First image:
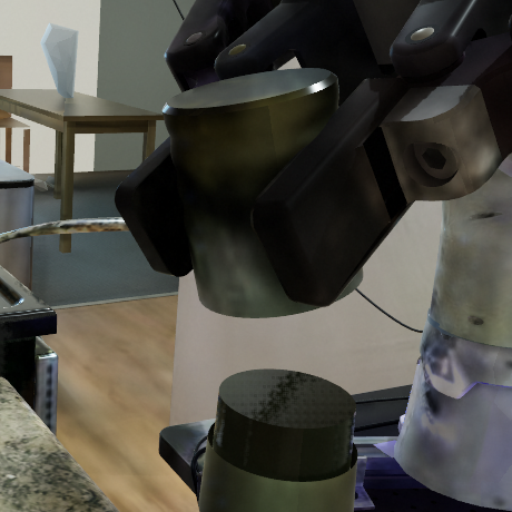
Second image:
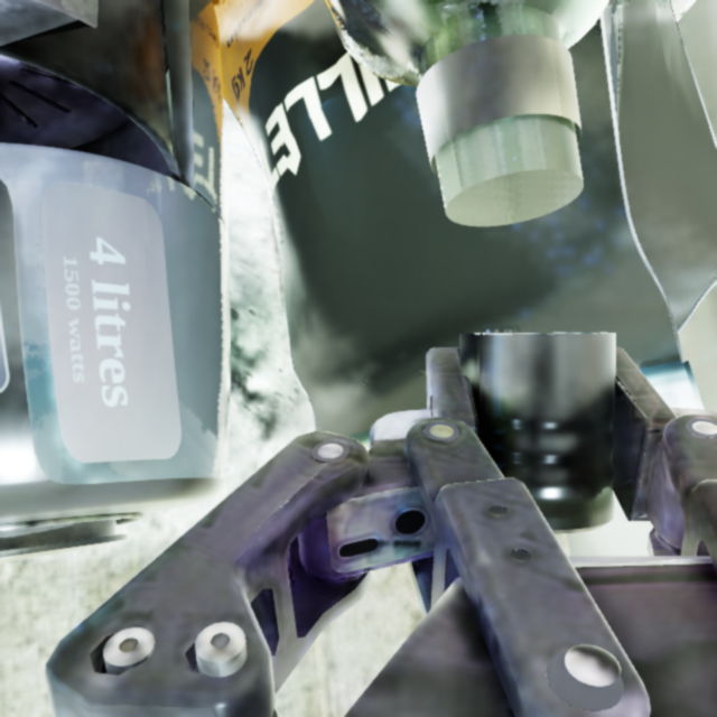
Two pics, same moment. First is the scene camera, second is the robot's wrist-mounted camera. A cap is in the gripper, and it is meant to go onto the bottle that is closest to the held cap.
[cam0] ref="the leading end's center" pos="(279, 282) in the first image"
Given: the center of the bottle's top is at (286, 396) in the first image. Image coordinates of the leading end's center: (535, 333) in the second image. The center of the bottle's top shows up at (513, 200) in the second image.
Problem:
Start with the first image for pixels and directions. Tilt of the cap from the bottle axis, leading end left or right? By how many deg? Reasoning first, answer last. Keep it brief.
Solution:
Leading end at (279, 282)
30 mm back along its center line: (253, 127)
If it were straight, that would be at (295, 123)
The difference has a component of 40.1 px left
At about 5.66 px/mm, that's 40.1 / 5.66 = 7.1 mm
Its tail end leans asin(7.1 / 30) = 14° that way, so its leading end points right
=> right, 14°

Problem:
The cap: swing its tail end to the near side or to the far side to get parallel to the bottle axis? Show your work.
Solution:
If it were straight, the cap would be seen about 73° from end-on
It's seen about 68° from end-on
Its tail end leans 73 - 68 = 5° to the near side, so its leading end points to the far side
=> far side

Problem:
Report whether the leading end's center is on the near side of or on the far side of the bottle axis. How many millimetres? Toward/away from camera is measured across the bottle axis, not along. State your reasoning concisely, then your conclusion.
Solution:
The first image: leading end at (279, 282), bottle at (286, 396)
The second image: leading end at (535, 333), bottle at (513, 200)
Let g be the gap along the axis, d the offset away from the first image's camera, and s the offset to the right in the first image
s ≈ -3.7 mm
In the first image it looks 20.7 mm out along the axis: 0.91 g + 0.41 d = 20.7
In the second image it looks 27.1 mm out along the axis: 0.93 g - 0.32 d - 0.16 s = 27.1
Solving: g = 26.0 mm, d = -7.2 mm
=> near side, 7.2 mm

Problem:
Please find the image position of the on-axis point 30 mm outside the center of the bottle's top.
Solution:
(301, 254)

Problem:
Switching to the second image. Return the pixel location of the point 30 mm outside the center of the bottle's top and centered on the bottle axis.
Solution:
(538, 345)

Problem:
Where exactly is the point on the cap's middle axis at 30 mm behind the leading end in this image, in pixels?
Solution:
(535, 479)

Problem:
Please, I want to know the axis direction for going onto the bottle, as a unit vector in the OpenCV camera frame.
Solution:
[-0.12, -0.97, 0.19]

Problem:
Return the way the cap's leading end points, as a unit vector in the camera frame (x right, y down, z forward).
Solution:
[-0.01, -1.00, -0.04]

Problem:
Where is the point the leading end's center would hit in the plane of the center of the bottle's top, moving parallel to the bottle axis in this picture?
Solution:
(515, 214)

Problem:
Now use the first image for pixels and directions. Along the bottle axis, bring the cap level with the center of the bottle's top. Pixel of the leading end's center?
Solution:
(266, 408)

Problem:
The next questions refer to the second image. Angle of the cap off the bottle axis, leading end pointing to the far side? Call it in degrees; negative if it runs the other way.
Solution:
-11

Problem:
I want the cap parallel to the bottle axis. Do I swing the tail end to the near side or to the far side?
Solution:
near side

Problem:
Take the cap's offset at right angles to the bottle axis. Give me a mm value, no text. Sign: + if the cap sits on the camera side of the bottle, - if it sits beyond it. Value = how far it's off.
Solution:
-8.0

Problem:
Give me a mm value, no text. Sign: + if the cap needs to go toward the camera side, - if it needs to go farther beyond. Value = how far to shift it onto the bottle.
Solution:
8.0
